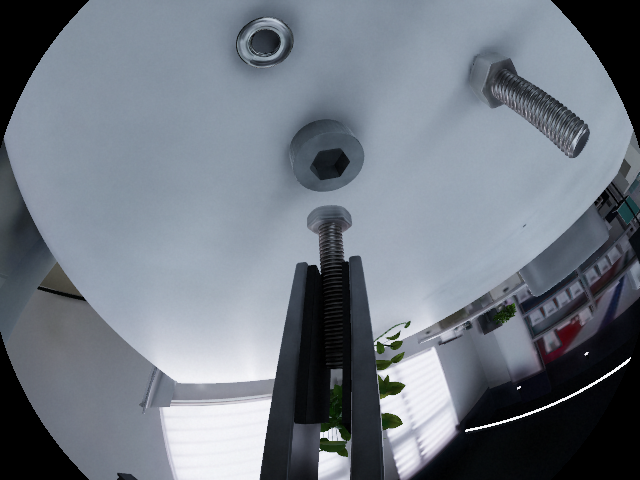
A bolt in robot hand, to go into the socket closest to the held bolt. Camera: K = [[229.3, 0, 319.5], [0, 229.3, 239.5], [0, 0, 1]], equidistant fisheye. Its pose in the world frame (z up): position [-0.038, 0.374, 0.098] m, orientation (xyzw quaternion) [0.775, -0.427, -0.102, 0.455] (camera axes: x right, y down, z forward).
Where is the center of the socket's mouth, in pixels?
(330, 164)

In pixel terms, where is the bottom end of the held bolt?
(329, 215)

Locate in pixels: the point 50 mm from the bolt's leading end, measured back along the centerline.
(337, 340)

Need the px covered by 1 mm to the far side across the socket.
1.7

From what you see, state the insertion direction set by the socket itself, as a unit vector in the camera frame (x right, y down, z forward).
[-0.23, -0.79, 0.56]

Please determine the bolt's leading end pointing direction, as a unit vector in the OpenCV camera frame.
[-0.05, -0.92, 0.39]

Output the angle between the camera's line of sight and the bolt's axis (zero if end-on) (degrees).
61°

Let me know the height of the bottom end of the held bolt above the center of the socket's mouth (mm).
22 mm

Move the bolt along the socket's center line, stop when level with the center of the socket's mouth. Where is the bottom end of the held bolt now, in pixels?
(317, 181)

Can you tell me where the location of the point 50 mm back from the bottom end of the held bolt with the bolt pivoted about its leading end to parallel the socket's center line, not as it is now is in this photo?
(368, 332)

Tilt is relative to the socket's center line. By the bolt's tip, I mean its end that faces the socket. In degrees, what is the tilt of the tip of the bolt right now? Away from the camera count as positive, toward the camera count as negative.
-9°

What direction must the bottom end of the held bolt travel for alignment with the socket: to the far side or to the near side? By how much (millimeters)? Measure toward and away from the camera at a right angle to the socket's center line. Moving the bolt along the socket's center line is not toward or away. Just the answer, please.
near side, 7 mm

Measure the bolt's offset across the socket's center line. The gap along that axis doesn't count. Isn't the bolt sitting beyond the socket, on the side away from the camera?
Yes

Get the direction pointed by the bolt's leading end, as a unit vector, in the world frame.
[0.28, -0.01, -0.96]

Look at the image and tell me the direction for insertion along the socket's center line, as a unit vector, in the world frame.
[0.00, 0.00, -1.00]

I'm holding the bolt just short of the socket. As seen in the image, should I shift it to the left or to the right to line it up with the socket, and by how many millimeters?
To the right, 9 mm

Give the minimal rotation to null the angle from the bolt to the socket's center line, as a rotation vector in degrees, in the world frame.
[0, 16, 0]

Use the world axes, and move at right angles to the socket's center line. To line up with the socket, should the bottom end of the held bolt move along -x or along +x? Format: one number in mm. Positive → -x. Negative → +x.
-11

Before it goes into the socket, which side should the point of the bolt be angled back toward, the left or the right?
It should be angled back toward the left.

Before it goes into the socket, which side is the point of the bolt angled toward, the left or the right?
It's angled toward the right.

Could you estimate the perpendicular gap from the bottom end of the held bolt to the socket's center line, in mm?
11 mm
